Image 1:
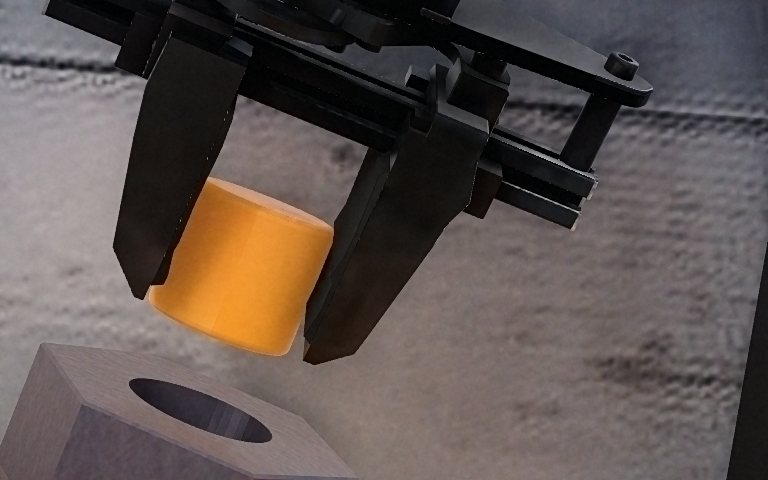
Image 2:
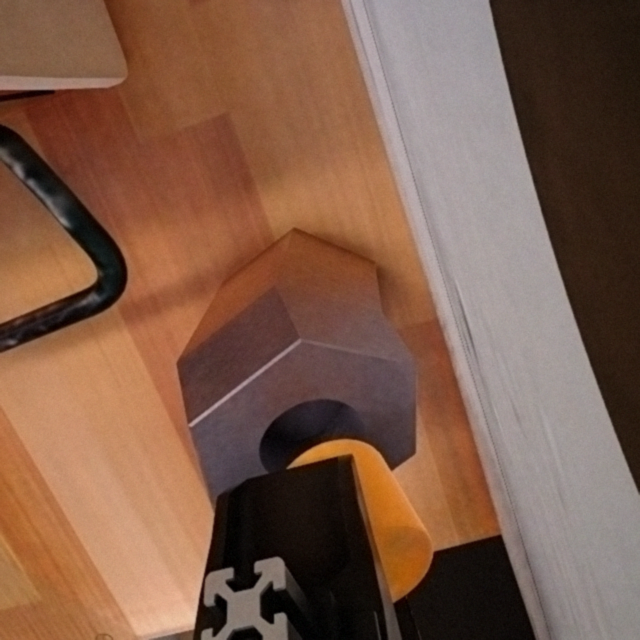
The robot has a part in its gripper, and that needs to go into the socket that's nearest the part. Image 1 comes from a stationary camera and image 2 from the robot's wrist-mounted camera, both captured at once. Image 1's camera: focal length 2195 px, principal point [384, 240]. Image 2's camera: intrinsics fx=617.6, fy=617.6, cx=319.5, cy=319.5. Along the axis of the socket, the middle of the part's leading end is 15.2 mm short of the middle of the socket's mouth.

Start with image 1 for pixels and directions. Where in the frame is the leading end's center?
[216, 328]

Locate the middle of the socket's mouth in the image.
[200, 409]

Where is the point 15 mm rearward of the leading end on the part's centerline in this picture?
[247, 252]

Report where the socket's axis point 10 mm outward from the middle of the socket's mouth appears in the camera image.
[221, 360]

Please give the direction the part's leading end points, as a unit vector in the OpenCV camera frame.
[-0.37, 0.92, 0.08]

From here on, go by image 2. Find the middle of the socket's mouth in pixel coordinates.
[313, 442]

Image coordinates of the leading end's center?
[330, 481]

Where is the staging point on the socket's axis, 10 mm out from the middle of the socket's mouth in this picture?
[326, 472]

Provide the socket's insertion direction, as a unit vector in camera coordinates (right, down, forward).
[-0.30, -0.55, 0.78]

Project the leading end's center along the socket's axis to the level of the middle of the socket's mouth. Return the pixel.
[311, 434]

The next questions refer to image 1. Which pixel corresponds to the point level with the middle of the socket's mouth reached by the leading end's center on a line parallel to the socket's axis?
[186, 404]

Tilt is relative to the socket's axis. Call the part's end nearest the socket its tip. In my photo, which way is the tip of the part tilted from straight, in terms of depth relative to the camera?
Toward the camera

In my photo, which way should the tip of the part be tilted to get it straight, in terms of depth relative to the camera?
Away from the camera

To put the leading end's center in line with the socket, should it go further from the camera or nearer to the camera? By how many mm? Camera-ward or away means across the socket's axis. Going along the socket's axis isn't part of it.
0.1 mm further

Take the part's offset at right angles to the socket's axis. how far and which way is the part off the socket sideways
2.8 mm left

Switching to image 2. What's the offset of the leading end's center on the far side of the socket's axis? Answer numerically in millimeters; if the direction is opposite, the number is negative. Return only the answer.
-2.8

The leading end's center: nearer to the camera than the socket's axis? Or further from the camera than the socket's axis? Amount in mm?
2.8 mm nearer
